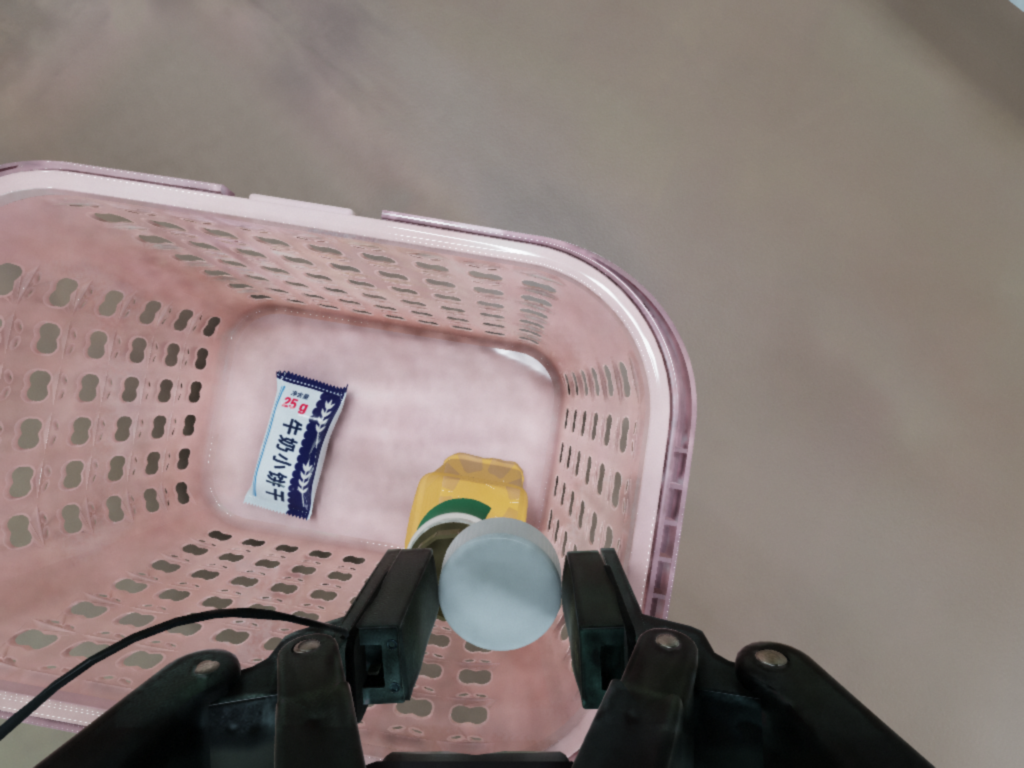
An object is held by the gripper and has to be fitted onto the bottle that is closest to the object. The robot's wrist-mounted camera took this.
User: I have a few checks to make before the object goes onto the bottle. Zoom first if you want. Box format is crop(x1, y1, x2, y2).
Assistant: crop(370, 400, 670, 700)
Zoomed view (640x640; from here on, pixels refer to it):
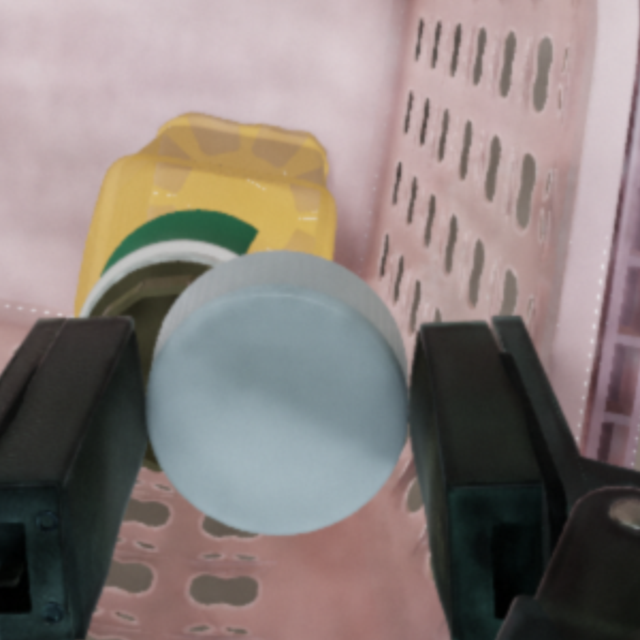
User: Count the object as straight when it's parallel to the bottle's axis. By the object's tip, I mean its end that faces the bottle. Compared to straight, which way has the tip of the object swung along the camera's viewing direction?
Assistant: Toward the camera
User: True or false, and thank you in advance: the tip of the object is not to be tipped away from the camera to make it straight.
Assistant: False
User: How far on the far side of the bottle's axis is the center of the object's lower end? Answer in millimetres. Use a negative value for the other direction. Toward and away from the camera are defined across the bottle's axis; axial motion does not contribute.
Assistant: -15.2
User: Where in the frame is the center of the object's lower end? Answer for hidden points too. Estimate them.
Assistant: (280, 371)
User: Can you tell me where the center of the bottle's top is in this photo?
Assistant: (172, 378)
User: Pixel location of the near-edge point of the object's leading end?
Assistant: (310, 252)
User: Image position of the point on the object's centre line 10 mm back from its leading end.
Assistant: (277, 405)
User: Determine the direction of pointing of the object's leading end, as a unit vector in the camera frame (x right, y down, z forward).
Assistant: [0.02, -0.12, 0.99]
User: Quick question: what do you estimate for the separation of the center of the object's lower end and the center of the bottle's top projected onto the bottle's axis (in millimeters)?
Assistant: 26.6 mm
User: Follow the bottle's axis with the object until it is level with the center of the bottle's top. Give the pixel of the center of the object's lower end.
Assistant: (285, 318)
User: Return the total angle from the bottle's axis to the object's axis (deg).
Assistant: 8°
